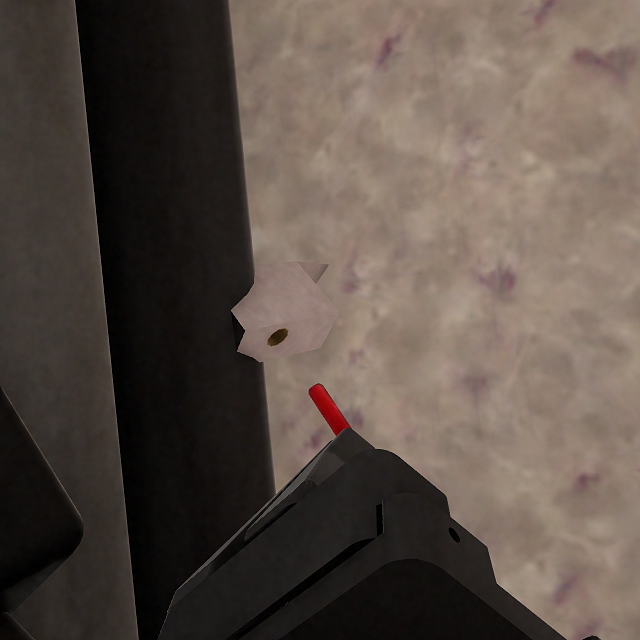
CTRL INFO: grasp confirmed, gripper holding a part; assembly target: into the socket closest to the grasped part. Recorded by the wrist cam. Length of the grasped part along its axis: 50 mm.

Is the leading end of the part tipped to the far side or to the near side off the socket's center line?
Near side
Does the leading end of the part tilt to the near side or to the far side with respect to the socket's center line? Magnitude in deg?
Near side, 12.5°
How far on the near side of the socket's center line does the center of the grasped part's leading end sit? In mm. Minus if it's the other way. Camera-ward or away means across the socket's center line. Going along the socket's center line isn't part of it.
-3.0
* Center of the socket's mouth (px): (277, 337)
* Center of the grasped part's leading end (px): (313, 385)
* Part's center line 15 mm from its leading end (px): (335, 420)
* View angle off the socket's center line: 59.7°
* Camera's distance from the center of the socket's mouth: 20.5 cm
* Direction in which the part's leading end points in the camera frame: [-0.55, -0.79, 0.29]
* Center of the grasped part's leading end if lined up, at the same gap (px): (311, 382)
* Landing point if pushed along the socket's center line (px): (279, 340)
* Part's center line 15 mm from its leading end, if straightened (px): (336, 416)
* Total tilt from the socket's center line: 12.9°
